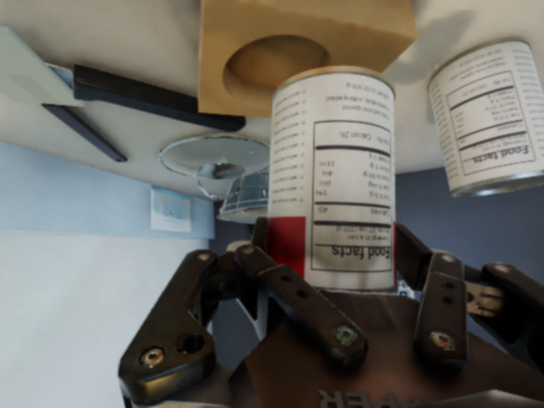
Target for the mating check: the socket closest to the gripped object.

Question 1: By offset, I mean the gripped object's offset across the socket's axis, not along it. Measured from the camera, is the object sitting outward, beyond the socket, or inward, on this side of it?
Inward
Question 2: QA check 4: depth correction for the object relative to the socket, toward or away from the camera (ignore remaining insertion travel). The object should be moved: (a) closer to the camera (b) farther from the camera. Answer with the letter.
b
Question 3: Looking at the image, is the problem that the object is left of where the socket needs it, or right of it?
It's right of it.
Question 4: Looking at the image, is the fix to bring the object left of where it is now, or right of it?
The fix is to bring it left.
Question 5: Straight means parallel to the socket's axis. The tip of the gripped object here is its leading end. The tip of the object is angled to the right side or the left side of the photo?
It is angled to the right side.
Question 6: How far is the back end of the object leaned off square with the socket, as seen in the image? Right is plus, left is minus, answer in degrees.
-8°
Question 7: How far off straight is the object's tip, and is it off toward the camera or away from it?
3°, toward the camera
